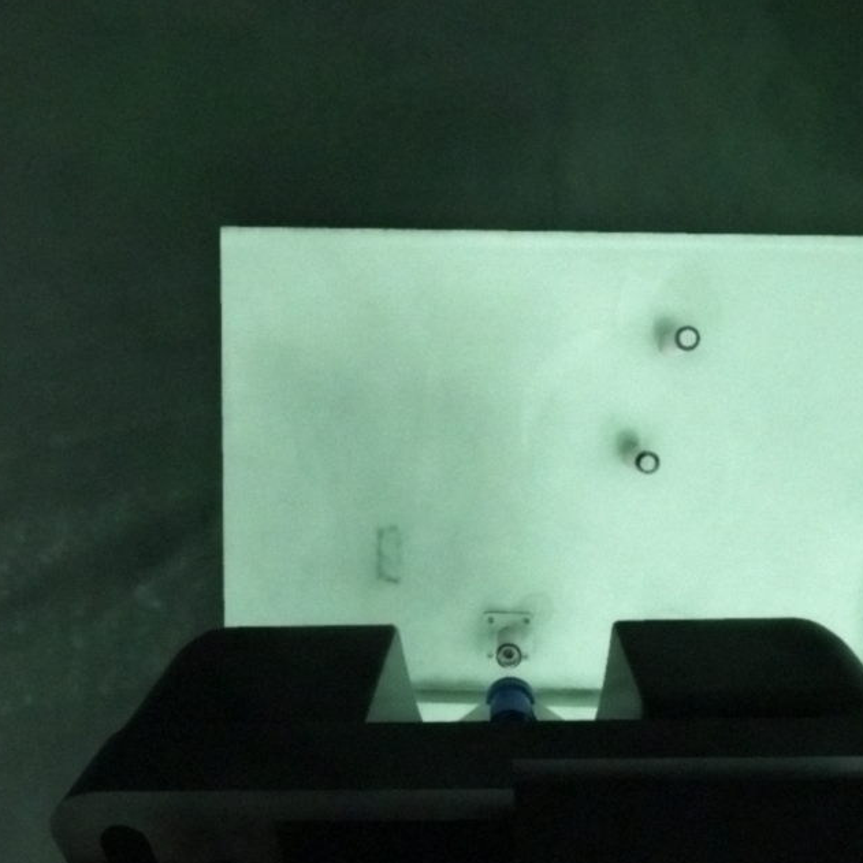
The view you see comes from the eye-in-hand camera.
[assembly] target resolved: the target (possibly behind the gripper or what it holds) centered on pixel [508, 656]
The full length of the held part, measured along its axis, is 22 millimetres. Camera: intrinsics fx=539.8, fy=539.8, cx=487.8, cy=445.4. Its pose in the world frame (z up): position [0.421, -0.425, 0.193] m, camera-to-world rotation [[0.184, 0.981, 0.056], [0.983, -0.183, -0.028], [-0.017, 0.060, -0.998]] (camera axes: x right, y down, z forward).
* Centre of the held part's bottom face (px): (510, 698)
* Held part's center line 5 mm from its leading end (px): (510, 709)
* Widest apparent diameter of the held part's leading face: 49 px
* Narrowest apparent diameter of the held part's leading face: 45 px
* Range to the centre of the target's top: 18.8 cm
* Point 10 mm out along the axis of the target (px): (509, 671)
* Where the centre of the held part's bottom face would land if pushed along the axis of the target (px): (509, 668)
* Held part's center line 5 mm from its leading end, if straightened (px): (510, 707)
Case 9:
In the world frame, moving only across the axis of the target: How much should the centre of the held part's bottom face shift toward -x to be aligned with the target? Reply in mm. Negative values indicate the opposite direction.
+4
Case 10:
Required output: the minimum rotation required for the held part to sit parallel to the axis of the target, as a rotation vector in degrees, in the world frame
[-2, -5, 0]
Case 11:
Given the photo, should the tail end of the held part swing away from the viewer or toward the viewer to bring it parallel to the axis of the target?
Toward
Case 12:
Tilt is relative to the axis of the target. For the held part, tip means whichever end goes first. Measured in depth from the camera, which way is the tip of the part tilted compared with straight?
Toward the camera
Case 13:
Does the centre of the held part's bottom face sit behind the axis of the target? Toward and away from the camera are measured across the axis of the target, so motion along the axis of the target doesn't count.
Yes
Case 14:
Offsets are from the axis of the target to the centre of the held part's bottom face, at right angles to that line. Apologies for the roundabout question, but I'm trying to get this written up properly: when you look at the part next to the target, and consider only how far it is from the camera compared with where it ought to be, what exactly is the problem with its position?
It's too far from the camera
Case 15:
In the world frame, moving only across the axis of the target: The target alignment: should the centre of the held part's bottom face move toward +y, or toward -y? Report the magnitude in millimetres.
+y, 1 mm
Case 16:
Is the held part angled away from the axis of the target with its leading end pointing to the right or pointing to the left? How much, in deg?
Right, 1°
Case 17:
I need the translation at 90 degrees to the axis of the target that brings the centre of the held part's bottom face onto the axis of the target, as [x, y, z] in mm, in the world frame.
[-4.0, 0.7, 0.0]
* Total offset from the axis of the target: 4 mm
